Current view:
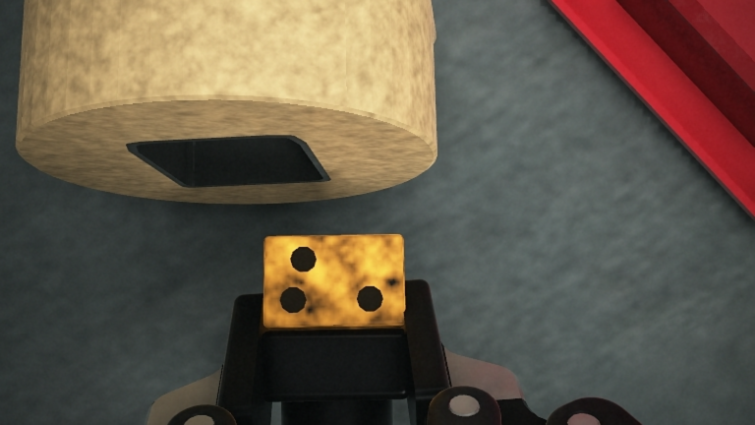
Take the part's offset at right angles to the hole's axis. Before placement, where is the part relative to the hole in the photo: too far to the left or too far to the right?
It's too far to the right.
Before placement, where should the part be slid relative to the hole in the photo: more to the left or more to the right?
It should be slid more to the left.
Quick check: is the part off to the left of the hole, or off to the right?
It's off to the right.
